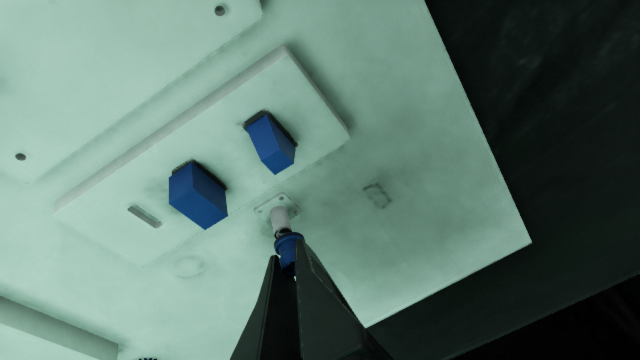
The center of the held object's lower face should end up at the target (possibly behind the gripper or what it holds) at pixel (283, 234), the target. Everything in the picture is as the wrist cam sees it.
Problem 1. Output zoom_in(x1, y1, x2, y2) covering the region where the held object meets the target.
zoom_in(220, 180, 320, 280)
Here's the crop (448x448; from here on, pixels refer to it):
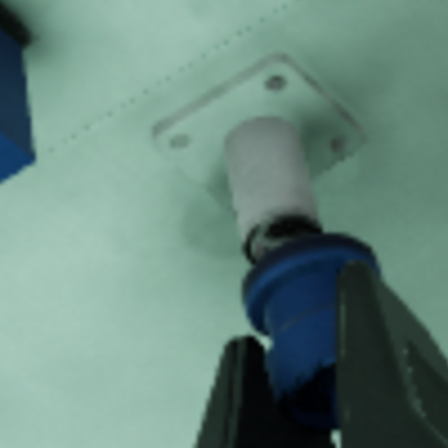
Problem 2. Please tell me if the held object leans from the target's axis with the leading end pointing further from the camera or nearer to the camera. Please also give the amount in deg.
4 degrees nearer
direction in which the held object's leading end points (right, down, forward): [-0.28, -0.70, 0.66]
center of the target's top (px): x=284, y=245
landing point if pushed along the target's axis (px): x=302, y=251
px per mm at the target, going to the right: 9.8
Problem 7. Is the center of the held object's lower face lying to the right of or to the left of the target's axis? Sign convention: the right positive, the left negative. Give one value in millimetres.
+2
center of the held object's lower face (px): x=308, y=275
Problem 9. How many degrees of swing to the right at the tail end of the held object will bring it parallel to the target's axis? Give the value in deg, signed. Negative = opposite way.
-3
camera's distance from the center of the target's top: 22.2 cm
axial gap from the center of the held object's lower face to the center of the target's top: 3 mm
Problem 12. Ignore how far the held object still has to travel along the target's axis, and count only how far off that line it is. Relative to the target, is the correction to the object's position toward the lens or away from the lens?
Toward the lens
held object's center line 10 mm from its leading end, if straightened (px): x=326, y=352
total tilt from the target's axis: 5 degrees
